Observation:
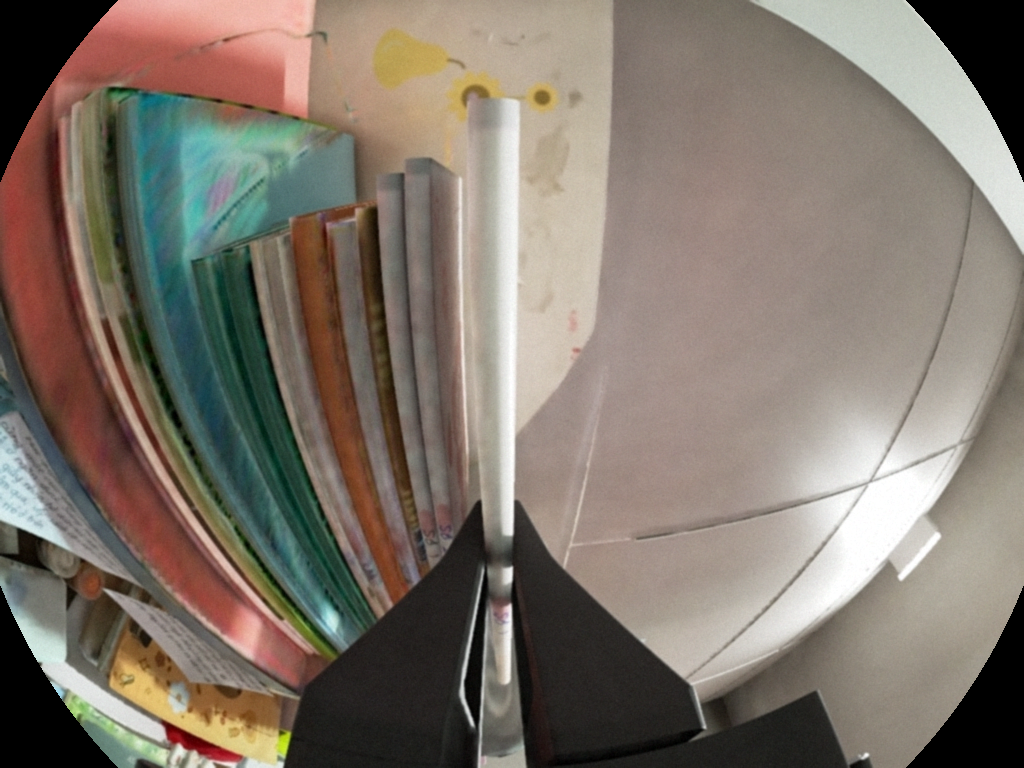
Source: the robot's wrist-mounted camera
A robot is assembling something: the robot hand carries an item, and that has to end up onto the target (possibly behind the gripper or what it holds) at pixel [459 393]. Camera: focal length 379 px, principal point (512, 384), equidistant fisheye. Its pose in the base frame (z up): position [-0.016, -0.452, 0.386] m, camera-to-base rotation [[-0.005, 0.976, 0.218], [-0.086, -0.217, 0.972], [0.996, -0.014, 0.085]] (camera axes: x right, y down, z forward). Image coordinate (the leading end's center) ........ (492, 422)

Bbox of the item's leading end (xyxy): [465, 99, 497, 683]
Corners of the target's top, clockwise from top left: (433, 155), (463, 177), (468, 455), (468, 633)
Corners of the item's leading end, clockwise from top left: (465, 99), (493, 155), (497, 469), (497, 683)
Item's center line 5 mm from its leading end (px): (504, 422)
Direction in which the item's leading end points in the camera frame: [-1.00, 0.01, -0.03]
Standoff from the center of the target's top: 1.55 cm
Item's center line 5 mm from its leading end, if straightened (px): (504, 422)
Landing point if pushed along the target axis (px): (455, 423)
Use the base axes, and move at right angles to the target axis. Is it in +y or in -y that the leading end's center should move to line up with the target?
+y
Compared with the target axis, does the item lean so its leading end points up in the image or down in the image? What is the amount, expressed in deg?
Up, 1°
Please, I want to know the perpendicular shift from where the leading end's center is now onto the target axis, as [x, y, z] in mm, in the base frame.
[-4.1, 36.1, 0.0]
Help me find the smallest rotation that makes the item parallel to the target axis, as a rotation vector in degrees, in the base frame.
[-3, 0, 0]
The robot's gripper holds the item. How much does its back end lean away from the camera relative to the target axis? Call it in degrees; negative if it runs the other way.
-3
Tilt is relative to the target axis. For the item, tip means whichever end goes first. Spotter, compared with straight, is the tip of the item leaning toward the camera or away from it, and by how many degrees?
Away from the camera, 3°
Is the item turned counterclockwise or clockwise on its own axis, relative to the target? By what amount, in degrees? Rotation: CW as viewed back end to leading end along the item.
Counterclockwise, 3°
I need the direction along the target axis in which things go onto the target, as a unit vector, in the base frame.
[0.00, 0.00, -1.00]
